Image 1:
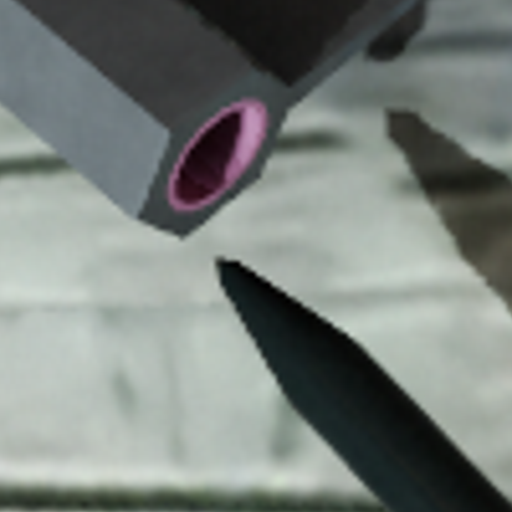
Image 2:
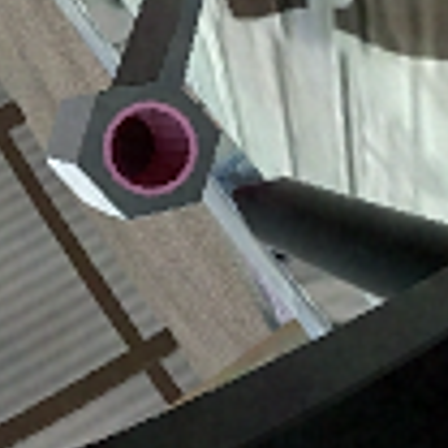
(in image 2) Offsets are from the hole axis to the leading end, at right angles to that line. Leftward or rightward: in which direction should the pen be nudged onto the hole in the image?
Leftward
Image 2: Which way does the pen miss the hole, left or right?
right
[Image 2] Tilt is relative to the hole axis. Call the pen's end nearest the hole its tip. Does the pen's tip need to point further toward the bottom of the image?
Yes
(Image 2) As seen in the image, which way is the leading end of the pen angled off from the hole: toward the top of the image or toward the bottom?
top
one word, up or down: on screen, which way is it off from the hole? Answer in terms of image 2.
down
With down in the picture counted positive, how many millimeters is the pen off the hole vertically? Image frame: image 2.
5.3 mm
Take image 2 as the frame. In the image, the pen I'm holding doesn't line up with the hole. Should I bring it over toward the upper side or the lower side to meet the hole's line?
upper
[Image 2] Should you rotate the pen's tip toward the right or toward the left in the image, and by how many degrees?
Toward the right, 4°
